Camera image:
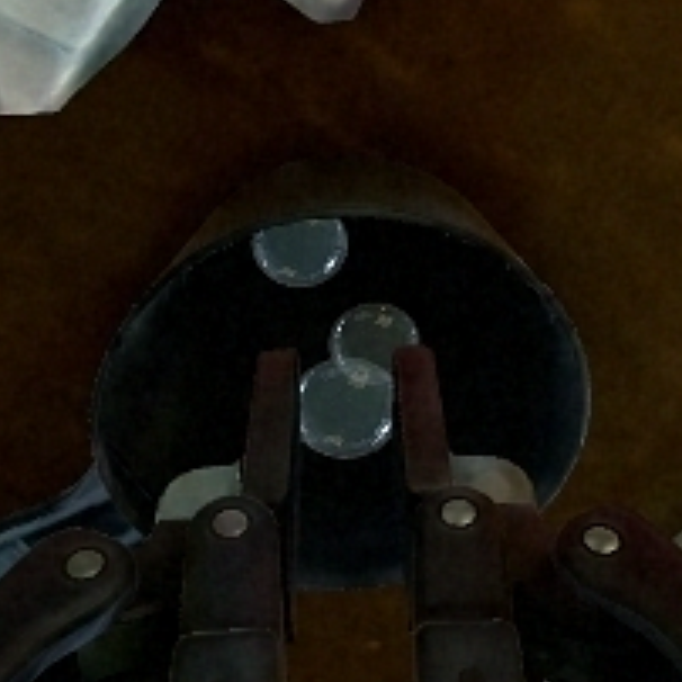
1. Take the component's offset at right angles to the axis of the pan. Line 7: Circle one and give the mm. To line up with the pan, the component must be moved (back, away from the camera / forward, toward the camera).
Back, away from the camera, 10 mm
